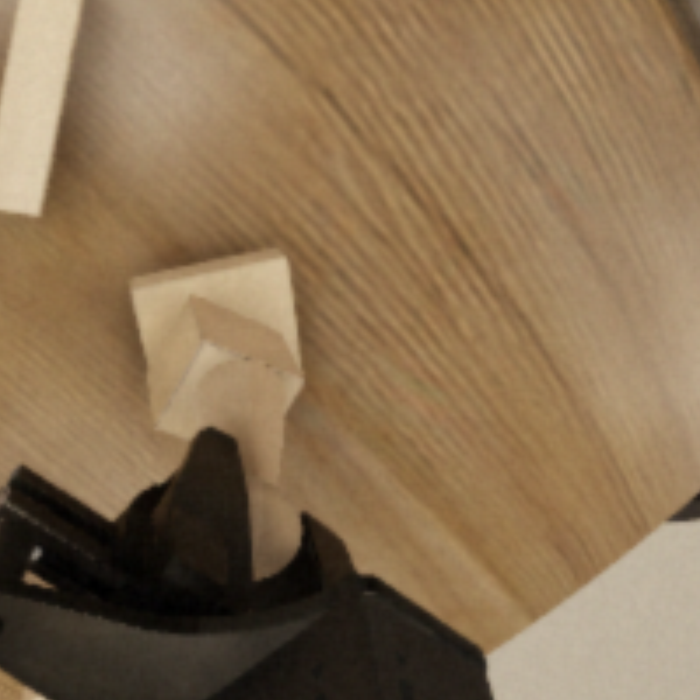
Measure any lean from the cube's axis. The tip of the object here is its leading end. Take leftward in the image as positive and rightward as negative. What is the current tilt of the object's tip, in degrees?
-6°
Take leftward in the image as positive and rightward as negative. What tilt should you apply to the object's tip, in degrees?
6°
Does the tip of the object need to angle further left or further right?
Further left
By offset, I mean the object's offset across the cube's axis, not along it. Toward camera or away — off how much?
2 mm toward the camera.
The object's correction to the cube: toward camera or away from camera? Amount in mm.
Away from camera, 2 mm.
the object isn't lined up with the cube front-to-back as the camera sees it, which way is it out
forward, toward the camera
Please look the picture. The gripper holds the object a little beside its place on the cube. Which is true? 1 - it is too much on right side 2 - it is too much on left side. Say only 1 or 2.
1
